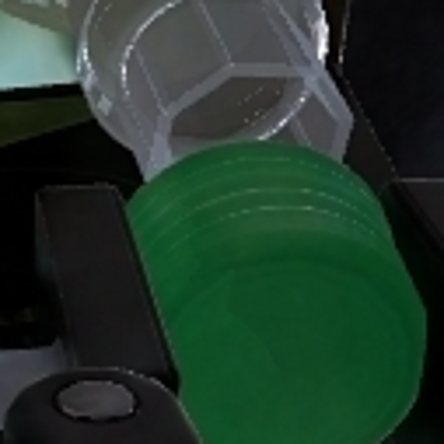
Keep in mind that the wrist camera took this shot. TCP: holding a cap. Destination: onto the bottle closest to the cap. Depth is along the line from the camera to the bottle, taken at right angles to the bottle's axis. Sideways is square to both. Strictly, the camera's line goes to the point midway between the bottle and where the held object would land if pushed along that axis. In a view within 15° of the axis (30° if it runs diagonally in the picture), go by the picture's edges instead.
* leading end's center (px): (242, 255)
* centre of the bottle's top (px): (249, 149)
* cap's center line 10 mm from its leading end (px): (262, 316)
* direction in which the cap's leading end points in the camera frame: [0.02, -0.48, 0.88]
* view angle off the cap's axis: 33°
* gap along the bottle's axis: 13 mm
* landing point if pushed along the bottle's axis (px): (207, 176)
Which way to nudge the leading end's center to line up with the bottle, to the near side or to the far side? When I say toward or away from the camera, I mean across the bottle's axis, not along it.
near side
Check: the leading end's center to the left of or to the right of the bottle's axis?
left
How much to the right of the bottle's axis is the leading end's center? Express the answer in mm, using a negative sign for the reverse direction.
-5
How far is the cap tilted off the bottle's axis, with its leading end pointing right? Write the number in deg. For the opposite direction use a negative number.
3
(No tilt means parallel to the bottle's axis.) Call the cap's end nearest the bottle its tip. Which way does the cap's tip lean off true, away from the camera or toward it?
Away
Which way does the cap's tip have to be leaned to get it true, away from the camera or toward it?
Toward
